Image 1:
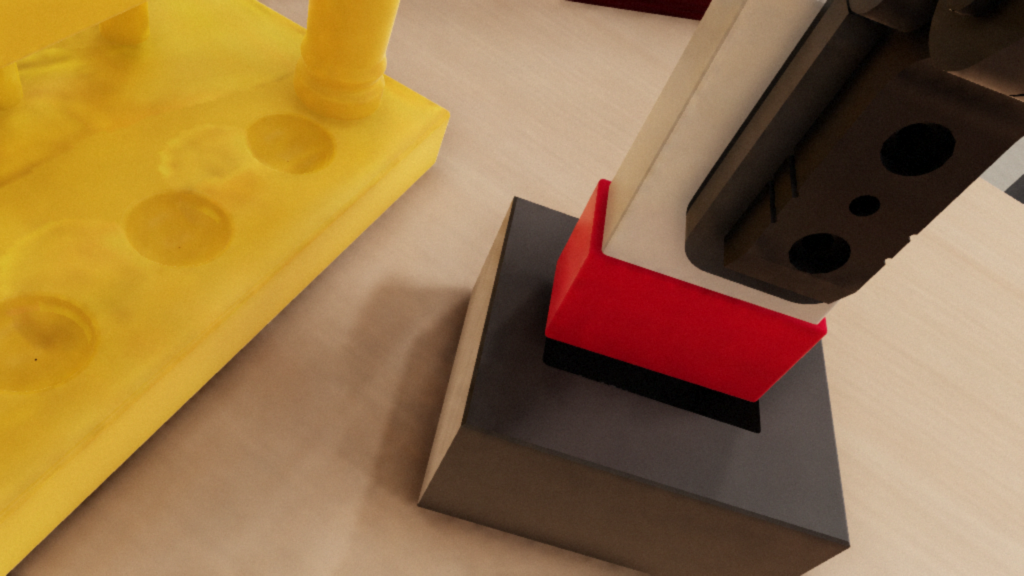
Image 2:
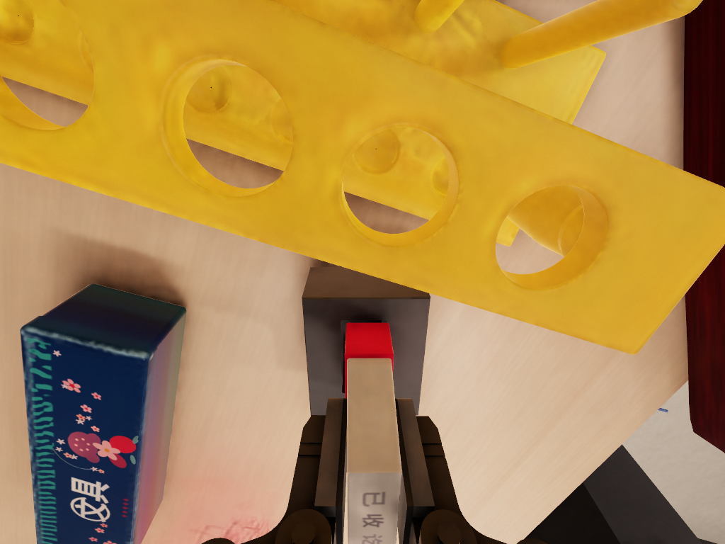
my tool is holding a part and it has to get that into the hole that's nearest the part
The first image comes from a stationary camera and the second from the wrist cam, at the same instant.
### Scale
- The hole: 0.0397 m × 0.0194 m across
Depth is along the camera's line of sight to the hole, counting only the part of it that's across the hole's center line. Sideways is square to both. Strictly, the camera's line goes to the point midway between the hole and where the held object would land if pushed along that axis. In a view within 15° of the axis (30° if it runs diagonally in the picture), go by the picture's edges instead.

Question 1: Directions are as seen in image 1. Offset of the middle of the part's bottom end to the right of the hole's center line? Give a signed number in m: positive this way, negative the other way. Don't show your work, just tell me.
-0.003
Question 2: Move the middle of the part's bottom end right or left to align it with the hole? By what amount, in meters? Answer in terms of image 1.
right, 0.003 m
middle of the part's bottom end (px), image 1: (653, 331)
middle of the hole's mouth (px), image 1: (655, 353)
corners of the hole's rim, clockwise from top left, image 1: (555, 276), (755, 345), (761, 434), (541, 363)
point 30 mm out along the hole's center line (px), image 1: (746, 242)
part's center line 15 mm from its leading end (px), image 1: (693, 277)
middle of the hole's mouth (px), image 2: (363, 358)
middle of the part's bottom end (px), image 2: (366, 359)
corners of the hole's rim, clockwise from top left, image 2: (340, 320), (387, 320), (383, 392), (342, 393)
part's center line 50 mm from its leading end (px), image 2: (371, 467)
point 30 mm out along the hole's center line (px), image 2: (365, 412)
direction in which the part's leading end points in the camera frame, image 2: [-0.01, -0.40, 0.92]
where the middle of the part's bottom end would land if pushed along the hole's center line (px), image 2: (366, 354)
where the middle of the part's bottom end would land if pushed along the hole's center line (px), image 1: (643, 343)
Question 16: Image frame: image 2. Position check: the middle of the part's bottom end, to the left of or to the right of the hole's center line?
right
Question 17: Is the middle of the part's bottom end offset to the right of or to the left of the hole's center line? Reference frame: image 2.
right
